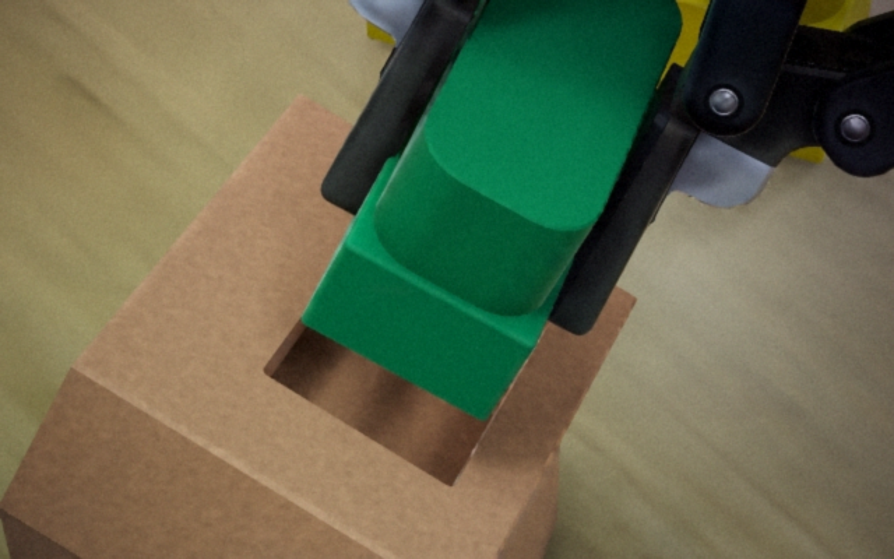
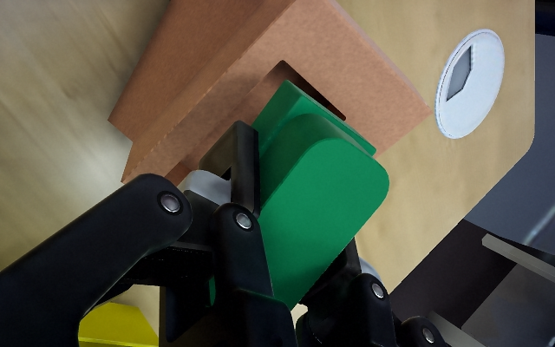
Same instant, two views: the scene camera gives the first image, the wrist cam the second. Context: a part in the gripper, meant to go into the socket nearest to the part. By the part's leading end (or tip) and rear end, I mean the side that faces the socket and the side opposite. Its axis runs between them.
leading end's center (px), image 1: (457, 237)
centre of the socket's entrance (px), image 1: (421, 331)
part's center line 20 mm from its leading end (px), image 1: (507, 155)
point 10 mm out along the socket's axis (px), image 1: (449, 284)
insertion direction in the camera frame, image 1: [-0.43, 0.73, 0.52]
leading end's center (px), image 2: (264, 179)
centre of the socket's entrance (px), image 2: (252, 149)
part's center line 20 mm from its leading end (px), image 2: (278, 207)
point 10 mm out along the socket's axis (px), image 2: (253, 164)
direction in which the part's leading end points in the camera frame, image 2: [-0.22, -0.41, 0.88]
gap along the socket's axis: 19 mm
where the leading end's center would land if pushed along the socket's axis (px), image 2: (261, 149)
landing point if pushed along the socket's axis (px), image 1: (403, 329)
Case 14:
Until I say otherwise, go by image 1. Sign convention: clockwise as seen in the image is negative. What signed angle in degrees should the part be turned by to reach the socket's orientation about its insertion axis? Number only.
-5.1
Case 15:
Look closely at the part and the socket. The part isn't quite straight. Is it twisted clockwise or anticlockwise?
anticlockwise
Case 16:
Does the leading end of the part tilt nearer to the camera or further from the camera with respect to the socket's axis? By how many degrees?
further, 13.4 degrees
